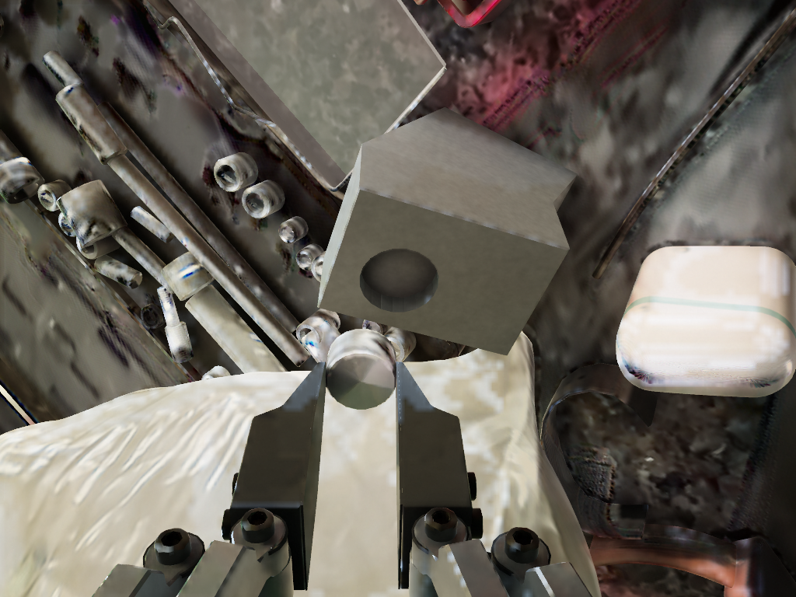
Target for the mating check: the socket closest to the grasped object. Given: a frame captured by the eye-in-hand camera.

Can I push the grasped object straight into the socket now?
No. Swing the grasped object's tail end 11° farther from the camera, pivoting on its leading end. Move the grasped object 10.0 mm right and 7.5 mm closer to the camera. Then slide it straight in.
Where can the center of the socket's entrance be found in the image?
(399, 281)
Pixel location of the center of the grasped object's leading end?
(362, 356)
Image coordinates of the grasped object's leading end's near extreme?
(362, 327)
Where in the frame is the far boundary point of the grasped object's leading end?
(362, 385)
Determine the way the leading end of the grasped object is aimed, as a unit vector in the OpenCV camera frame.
[-0.02, -0.46, 0.89]
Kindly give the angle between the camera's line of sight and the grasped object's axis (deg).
32
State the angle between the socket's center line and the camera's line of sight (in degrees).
36
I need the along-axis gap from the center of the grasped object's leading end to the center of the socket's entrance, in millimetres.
24.1
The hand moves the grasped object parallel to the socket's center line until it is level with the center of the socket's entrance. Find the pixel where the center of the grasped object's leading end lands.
(364, 301)
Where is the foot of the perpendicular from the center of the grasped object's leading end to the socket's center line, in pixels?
(400, 335)
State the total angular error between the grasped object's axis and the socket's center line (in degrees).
11
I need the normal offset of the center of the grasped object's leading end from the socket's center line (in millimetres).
12.5
